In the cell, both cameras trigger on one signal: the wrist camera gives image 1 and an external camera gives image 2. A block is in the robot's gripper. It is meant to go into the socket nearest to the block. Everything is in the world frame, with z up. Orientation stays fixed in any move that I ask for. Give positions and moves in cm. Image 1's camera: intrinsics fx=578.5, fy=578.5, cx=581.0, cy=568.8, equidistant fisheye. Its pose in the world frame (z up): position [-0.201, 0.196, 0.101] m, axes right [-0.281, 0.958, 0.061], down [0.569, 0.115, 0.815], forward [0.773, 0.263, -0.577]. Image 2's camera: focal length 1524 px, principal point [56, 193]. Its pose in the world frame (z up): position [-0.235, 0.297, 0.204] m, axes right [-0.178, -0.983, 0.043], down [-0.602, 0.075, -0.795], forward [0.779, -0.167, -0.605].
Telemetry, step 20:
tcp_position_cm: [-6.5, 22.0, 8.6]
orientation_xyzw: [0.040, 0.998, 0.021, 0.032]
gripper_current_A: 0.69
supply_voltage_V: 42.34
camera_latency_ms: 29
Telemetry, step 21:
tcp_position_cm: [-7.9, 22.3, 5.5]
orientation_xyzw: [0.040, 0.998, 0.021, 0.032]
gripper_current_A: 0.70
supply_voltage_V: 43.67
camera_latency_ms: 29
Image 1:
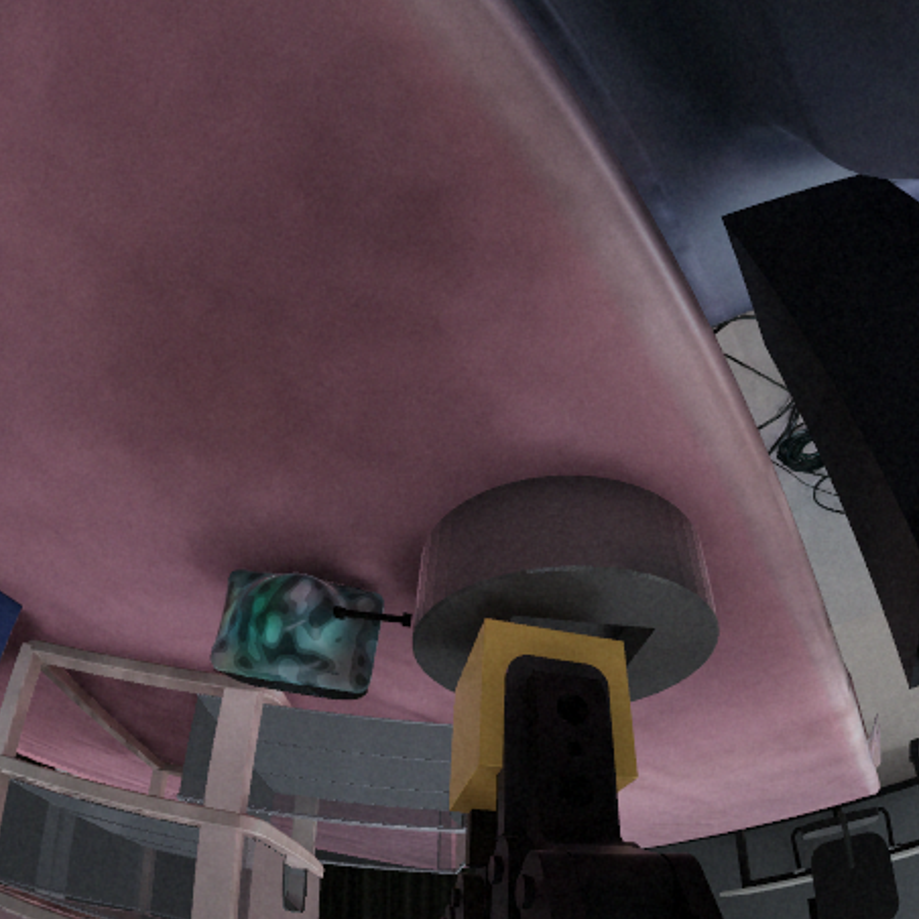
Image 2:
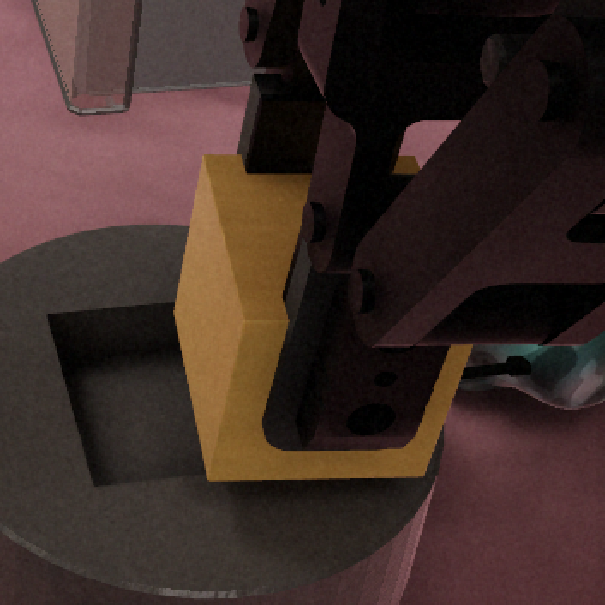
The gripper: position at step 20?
[-6.5, 22.0, 8.6]
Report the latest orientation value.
[0.040, 0.998, 0.021, 0.032]
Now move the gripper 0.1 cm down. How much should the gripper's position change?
[0.0, 0.0, -0.1]
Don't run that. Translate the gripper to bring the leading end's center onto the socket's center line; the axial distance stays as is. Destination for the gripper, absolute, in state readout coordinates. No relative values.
[-6.4, 23.6, 5.5]
